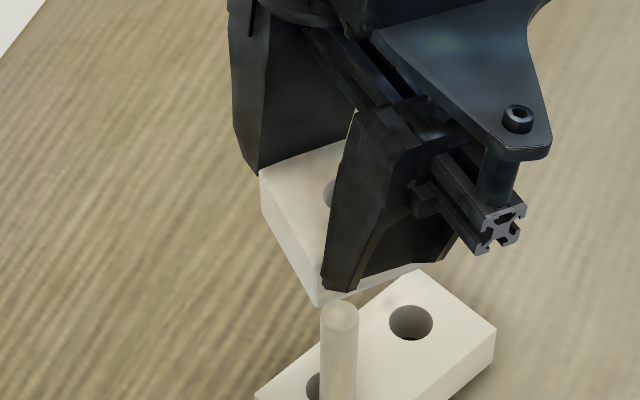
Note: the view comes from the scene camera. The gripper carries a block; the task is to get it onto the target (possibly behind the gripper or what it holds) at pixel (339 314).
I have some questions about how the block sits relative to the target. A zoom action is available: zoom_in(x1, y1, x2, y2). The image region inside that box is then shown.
zoom_in(200, 100, 460, 360)
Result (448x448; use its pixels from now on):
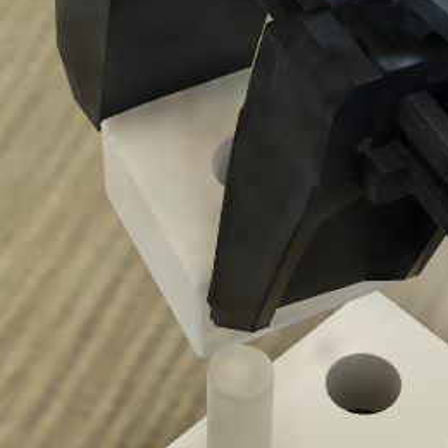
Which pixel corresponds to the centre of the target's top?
[240, 369]
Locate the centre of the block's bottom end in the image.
[255, 237]
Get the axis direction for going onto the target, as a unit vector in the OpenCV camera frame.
[-0.01, 0.65, 0.76]
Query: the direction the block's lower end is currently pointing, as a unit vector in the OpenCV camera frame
[0.03, 0.64, 0.77]
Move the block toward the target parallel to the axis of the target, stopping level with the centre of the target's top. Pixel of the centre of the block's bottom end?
[250, 386]
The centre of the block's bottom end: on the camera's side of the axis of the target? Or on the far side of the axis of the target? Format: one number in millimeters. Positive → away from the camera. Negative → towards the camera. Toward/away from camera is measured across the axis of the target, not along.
-2.8
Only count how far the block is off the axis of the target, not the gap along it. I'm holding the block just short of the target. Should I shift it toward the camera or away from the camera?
I should shift it away from the camera.
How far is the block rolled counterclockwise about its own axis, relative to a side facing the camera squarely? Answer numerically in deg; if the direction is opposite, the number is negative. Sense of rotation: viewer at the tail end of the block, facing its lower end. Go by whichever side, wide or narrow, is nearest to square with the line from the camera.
+24.0
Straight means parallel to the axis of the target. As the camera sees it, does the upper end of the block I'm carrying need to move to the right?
Yes
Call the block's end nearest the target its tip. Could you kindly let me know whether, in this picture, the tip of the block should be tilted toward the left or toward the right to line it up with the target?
The tip should be tilted toward the left.
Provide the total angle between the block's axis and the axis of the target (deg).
2.0 deg
